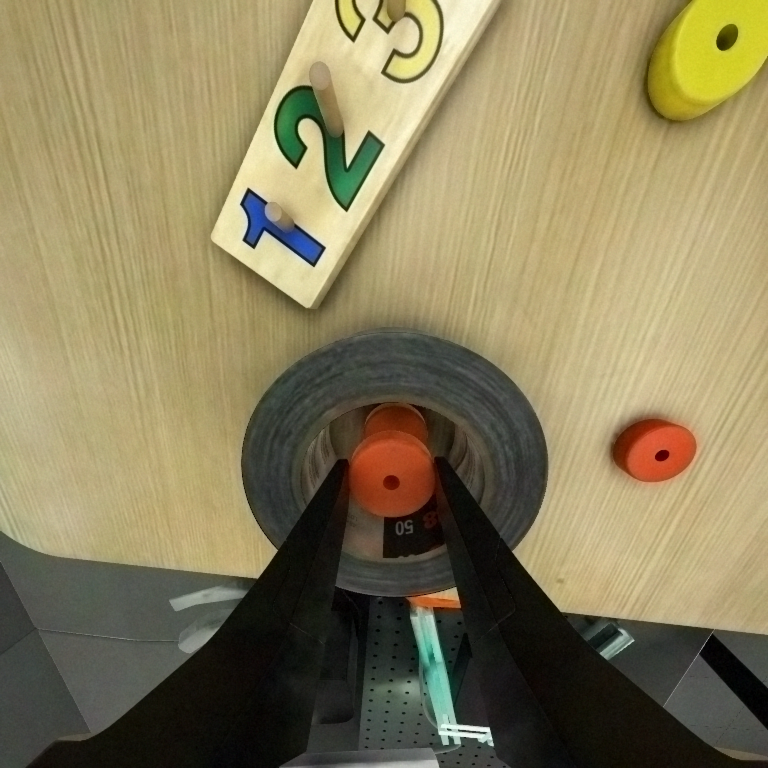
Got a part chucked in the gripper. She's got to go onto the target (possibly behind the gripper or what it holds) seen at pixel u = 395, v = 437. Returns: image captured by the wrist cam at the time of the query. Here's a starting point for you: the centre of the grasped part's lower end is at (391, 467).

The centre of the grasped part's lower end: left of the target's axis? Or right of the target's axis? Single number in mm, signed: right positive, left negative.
-2.1
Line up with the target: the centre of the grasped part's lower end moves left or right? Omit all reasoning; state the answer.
Right
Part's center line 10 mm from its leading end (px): (391, 481)
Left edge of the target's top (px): (362, 437)
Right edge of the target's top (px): (428, 437)
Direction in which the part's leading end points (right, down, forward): [0.03, -0.22, 0.98]
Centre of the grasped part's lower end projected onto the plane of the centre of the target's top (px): (391, 437)
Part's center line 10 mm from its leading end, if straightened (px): (391, 482)
